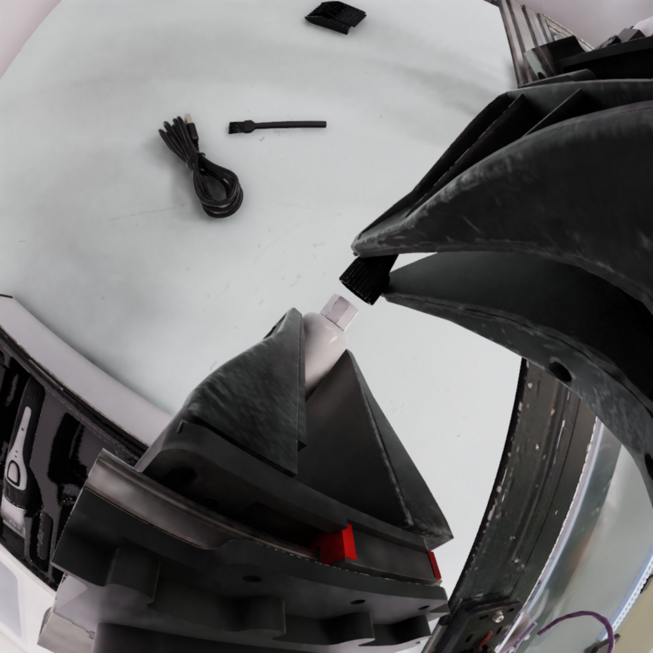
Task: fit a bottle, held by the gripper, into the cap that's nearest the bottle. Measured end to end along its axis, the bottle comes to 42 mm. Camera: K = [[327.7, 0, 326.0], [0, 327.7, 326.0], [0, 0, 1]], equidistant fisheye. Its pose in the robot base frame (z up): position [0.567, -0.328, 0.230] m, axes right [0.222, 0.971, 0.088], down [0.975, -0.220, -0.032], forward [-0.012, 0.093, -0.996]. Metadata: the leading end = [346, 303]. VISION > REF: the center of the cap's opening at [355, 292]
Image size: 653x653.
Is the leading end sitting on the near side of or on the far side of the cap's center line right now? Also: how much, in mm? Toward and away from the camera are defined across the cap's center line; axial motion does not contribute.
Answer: Unclear from this view: somewhere between 5.0 mm to the near side and 11.0 mm to the far side. A closer look or another angle would help.

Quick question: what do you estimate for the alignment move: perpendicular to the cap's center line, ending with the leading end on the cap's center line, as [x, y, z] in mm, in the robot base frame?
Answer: [0.2, -0.4, 3.6]

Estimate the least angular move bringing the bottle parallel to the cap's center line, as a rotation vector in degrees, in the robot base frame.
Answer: [6, 5, -1]

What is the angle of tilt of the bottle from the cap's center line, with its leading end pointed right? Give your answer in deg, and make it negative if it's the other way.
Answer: -2

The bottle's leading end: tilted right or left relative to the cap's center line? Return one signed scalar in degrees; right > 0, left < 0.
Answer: -2

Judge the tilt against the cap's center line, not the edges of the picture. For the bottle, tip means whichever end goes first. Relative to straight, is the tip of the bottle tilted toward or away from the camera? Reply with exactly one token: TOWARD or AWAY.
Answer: AWAY

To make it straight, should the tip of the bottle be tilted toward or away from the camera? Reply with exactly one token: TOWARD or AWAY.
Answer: TOWARD
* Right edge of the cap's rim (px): [369, 304]
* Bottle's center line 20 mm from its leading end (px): [314, 345]
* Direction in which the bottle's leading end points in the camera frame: [0.60, -0.80, 0.09]
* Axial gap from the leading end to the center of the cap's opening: 4.9 mm
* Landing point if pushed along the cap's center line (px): [354, 293]
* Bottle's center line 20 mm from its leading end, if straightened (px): [313, 344]
